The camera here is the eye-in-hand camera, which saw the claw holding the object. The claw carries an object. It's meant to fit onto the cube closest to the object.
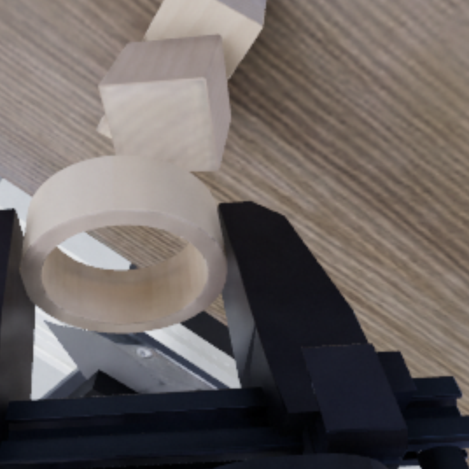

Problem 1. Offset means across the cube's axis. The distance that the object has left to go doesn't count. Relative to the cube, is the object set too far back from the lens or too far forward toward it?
Too far back from the lens, 2 mm.

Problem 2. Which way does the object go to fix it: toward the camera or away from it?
Toward the camera, 2 mm.

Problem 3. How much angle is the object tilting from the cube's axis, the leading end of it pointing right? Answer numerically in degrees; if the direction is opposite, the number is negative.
-18

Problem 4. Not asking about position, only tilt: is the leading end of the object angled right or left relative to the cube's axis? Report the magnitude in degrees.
Left, 18°

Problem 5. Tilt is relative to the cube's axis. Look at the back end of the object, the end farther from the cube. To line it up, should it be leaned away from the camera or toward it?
Toward it
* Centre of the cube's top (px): (159, 130)
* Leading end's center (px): (122, 224)
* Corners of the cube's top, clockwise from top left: (96, 85), (208, 76), (219, 172), (117, 174)
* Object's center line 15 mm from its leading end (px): (124, 280)
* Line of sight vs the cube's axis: 32°
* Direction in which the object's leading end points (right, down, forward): [-0.02, -0.70, 0.71]

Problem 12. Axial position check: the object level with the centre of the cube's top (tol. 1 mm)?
No
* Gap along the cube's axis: 39 mm
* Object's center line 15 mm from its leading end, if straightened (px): (103, 271)
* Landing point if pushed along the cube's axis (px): (158, 136)
